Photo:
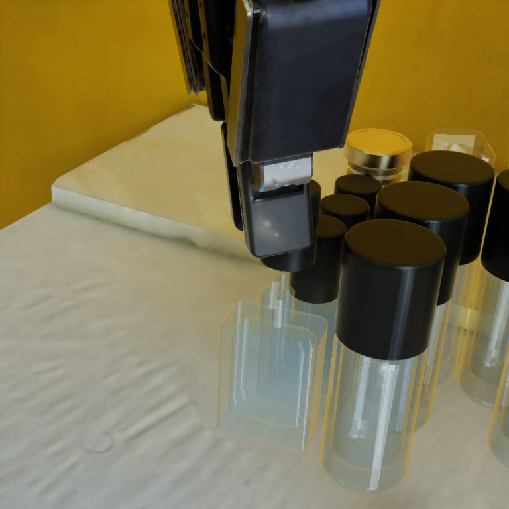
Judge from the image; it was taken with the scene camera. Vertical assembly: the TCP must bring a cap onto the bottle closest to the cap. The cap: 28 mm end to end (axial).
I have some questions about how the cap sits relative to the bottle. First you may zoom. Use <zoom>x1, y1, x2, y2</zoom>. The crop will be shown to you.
<zoom>240, 210, 340, 310</zoom>
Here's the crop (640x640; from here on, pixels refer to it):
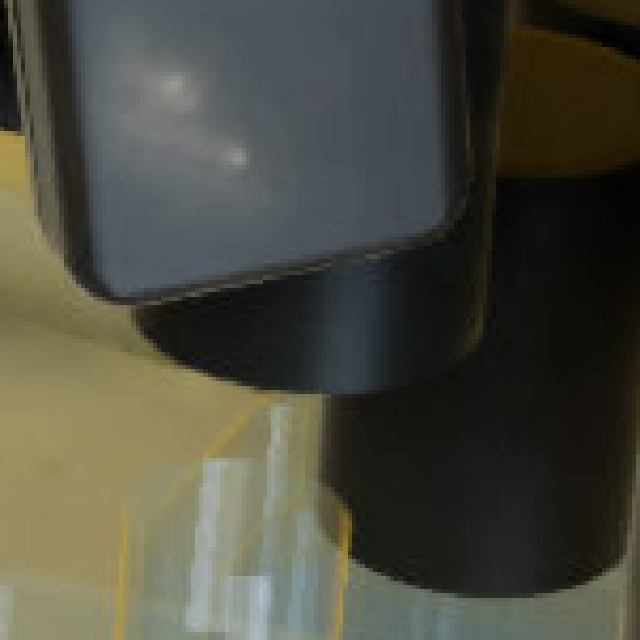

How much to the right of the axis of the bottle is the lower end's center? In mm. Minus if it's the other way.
2.9

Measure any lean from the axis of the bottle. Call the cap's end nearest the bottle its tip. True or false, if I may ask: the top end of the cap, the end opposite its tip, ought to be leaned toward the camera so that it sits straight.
True

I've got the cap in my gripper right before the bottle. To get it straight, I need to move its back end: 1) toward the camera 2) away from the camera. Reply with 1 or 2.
1

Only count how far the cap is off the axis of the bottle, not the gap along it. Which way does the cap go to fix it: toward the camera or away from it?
Toward the camera, 1.9 mm.

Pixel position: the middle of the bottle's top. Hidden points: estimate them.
(236, 516)

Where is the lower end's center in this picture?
(305, 310)

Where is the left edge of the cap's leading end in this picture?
(128, 298)

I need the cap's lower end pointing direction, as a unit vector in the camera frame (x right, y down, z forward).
[-0.05, 0.89, 0.45]

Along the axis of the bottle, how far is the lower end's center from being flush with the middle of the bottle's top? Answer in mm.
12.2 mm

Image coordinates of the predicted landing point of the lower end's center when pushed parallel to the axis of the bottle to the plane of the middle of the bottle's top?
(290, 502)
